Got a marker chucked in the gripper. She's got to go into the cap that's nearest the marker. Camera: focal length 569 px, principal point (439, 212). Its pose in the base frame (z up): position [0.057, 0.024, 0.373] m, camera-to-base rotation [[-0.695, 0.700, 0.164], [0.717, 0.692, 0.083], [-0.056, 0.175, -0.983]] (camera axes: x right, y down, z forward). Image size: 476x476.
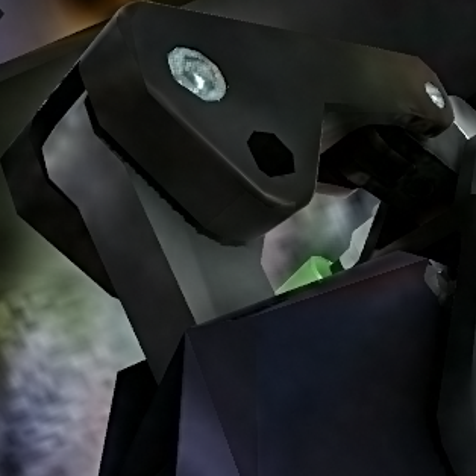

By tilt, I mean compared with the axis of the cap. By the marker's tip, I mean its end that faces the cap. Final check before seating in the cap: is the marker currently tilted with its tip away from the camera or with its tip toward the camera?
It is tilted with its tip 8° away from the camera.

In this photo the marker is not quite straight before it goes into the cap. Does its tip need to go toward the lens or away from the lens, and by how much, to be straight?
Toward the lens, 8°

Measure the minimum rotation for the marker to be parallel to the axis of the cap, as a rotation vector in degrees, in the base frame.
[0, -8, 8]

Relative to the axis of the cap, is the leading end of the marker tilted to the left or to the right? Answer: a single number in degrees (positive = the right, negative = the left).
-9

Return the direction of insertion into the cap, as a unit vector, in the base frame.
[1.00, 0.00, 0.00]

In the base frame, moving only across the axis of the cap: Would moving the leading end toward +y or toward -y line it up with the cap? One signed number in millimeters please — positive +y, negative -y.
0.6

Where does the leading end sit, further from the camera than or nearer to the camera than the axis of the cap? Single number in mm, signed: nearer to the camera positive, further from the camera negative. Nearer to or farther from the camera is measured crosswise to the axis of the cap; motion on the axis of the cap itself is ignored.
5.1

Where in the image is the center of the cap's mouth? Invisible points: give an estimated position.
(333, 276)

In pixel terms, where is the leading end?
(334, 272)

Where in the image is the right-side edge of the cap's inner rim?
(349, 292)

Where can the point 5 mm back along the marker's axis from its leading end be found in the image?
(347, 263)

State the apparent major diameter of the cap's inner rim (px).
45

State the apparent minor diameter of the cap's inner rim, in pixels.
17

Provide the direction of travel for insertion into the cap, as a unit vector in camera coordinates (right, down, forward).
[-0.69, 0.70, 0.17]

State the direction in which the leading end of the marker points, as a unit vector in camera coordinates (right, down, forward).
[-0.78, 0.56, 0.29]

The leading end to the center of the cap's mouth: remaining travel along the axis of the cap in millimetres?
3.3 mm

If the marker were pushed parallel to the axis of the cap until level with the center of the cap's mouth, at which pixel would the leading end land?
(327, 280)

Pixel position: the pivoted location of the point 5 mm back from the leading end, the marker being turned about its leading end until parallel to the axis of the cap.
(346, 260)
